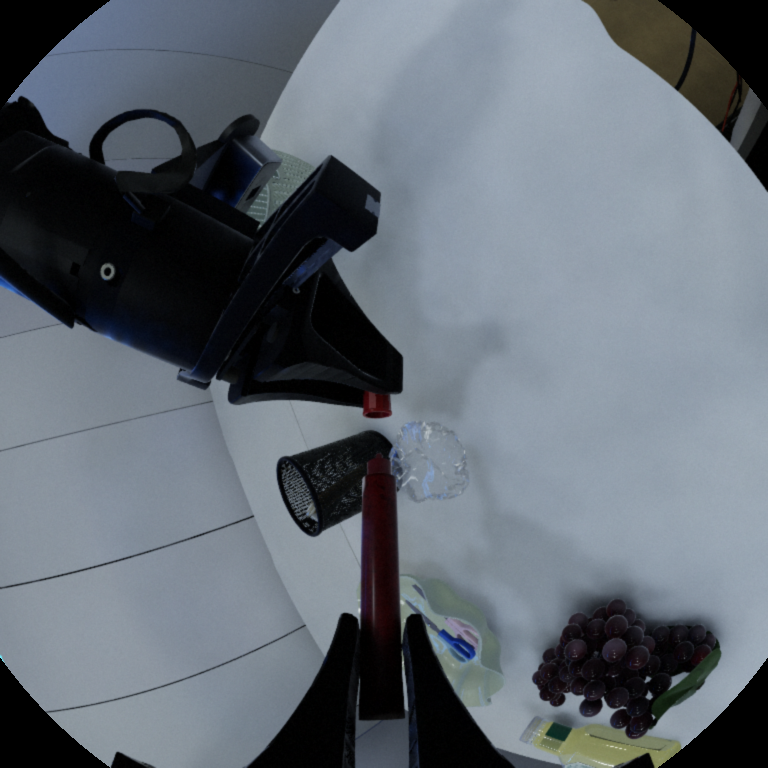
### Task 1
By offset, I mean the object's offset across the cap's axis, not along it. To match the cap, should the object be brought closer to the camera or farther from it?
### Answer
Farther
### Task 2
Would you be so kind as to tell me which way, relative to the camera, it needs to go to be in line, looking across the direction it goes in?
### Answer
Away from the camera
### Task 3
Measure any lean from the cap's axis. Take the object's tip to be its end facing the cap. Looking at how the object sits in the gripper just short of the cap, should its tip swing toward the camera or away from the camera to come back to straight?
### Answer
Its tip should swing 22° toward the camera.
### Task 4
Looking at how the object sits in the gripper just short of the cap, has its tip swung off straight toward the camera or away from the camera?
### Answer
Its tip has swung 22° away from the camera.
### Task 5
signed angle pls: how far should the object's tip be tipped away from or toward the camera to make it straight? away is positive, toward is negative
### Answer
-22°
